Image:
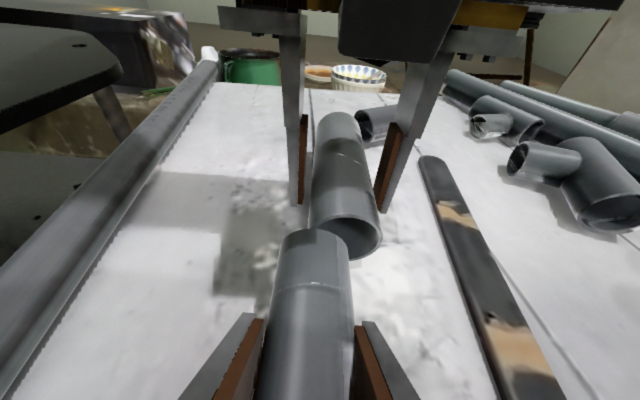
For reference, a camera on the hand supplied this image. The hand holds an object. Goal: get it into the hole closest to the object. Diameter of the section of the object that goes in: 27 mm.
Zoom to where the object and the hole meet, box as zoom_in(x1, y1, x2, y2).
zoom_in(170, 130, 440, 400)
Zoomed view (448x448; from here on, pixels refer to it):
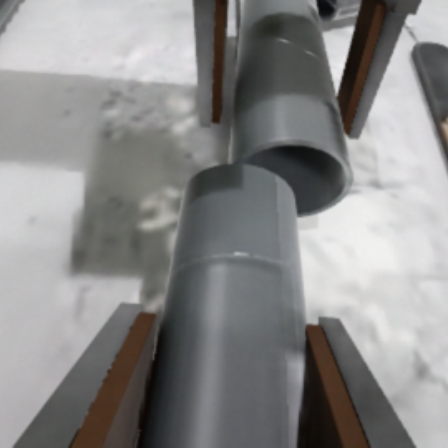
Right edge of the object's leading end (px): (295, 203)
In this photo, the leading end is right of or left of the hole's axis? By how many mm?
12.7 mm left
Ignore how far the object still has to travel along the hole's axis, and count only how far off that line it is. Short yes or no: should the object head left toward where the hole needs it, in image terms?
No
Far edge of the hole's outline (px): (287, 213)
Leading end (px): (238, 202)
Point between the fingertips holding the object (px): (226, 358)
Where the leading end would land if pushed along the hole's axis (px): (240, 170)
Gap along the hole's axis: 9.9 mm
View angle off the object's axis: 52°
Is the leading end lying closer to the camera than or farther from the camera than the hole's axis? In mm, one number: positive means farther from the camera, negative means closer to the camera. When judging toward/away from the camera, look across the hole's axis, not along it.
-4.8
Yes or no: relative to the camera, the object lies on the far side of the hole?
No
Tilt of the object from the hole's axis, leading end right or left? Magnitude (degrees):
0°
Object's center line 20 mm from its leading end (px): (232, 282)
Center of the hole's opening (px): (289, 181)
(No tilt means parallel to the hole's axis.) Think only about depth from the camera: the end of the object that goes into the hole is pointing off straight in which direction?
Away from the camera
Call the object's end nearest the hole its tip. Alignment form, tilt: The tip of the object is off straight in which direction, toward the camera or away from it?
The tip is off straight by 4° away from the camera.
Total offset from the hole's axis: 13.5 mm
